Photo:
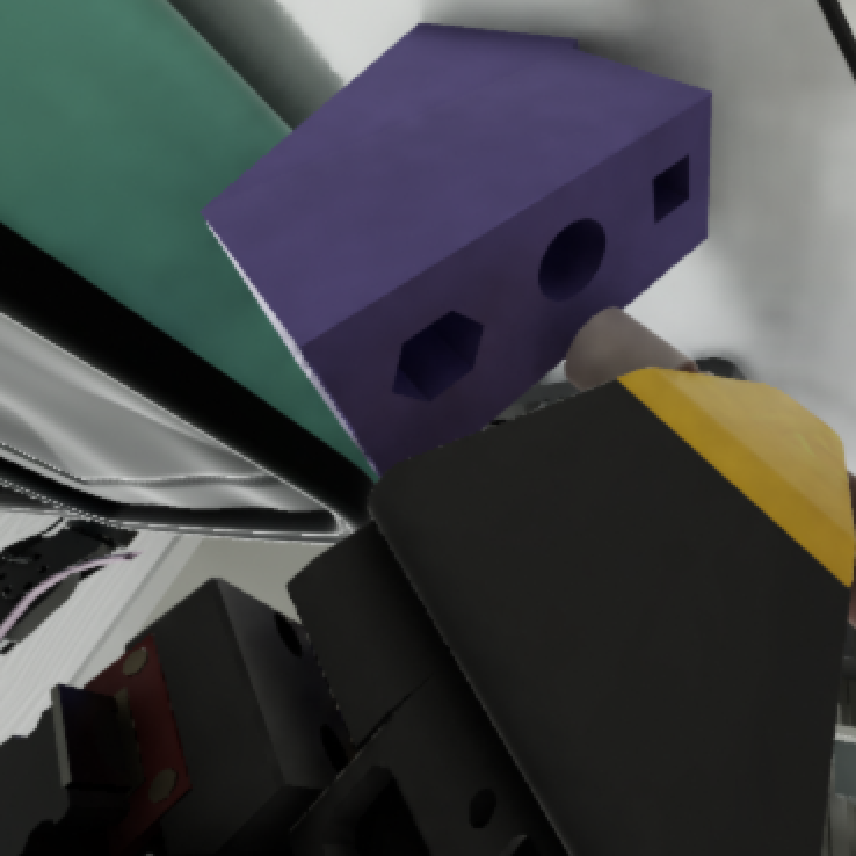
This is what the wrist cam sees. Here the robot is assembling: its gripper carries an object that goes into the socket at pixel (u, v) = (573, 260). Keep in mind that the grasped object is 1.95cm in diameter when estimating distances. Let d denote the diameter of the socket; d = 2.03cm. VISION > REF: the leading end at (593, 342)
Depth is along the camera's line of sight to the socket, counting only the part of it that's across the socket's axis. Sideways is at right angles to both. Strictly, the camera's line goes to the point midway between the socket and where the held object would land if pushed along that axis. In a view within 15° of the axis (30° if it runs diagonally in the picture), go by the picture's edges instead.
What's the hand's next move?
Tilt the object's back end 4 degrees towards the camera, pivoting on its leading end. Shift the object 12.5 mm up in the image and 12.0 mm towards the camera. Then slide it straight in.
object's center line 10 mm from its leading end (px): (626, 368)
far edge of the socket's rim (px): (593, 276)
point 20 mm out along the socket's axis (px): (640, 303)
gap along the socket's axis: 9.0 mm
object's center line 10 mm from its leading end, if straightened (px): (625, 366)
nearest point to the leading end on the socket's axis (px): (602, 278)
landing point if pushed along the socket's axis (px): (567, 323)
